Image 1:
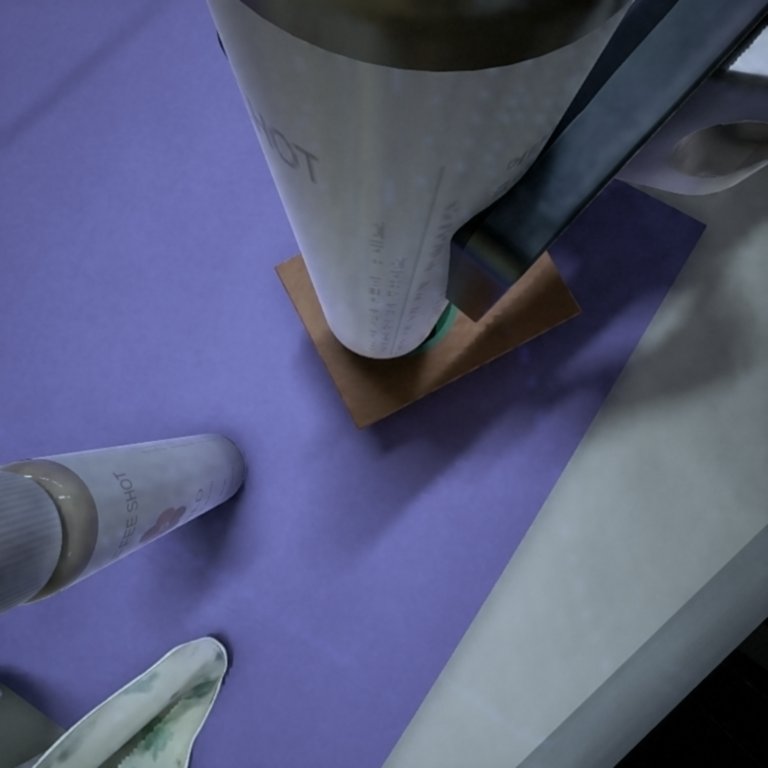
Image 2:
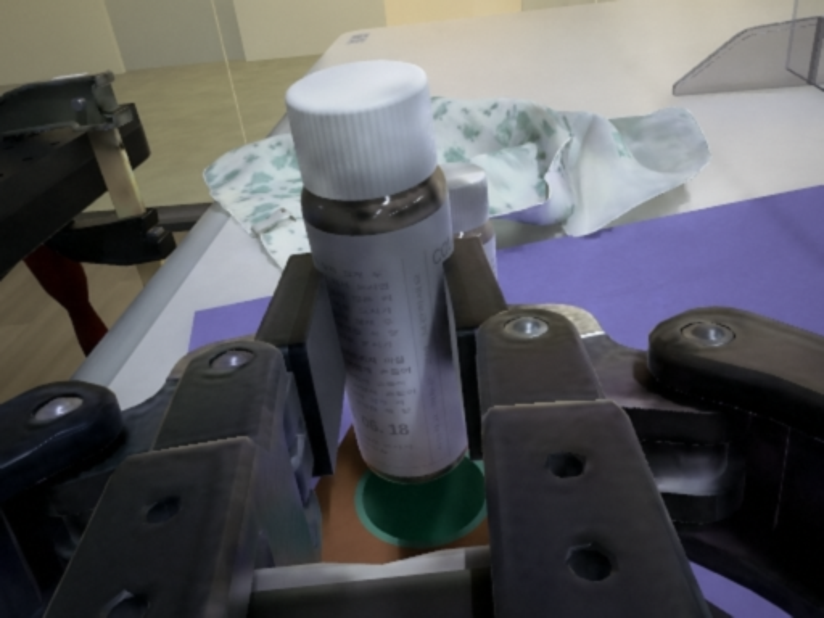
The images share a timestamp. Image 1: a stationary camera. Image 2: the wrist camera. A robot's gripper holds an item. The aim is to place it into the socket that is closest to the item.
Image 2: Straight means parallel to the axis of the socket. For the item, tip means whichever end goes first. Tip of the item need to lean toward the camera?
Yes
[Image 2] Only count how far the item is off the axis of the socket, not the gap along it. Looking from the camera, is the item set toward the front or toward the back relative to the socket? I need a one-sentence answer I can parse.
It is set toward the back.
